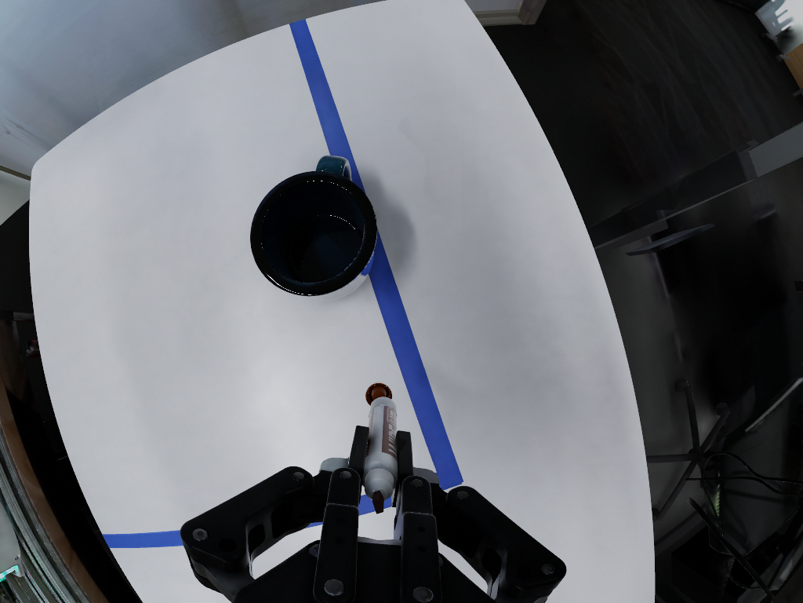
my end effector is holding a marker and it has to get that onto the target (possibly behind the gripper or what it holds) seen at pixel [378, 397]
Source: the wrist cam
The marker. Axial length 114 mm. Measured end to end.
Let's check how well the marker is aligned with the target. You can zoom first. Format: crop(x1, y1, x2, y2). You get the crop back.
crop(330, 340, 430, 440)
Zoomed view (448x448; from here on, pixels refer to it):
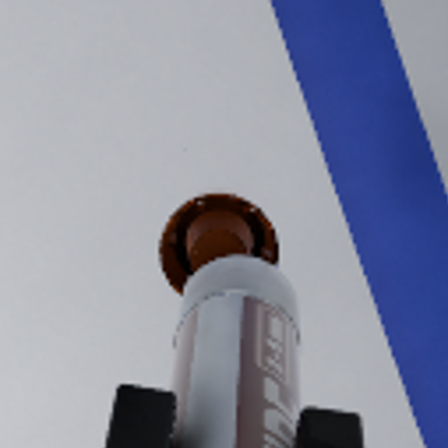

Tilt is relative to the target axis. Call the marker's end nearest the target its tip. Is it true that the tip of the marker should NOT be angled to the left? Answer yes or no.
no

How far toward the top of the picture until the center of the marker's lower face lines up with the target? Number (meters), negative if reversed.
0.0069

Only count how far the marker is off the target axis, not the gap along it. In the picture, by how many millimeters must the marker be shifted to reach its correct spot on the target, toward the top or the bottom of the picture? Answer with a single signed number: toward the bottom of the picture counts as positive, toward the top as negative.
-6.9 mm

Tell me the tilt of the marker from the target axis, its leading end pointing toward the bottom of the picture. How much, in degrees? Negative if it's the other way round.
-8.1
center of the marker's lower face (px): [239, 310]
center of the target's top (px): [218, 258]
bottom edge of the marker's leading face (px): [239, 364]
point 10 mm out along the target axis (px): [218, 270]
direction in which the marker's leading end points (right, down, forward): [-0.03, -0.06, 1.00]
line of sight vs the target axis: 10.4 deg

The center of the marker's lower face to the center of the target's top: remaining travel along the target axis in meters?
Can't tell exactly from nearly end-on: roughly 0.0000 to 0.0260 m. A side view would help.
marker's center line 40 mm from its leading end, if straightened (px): [241, 376]
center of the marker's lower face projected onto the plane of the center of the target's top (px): [239, 302]
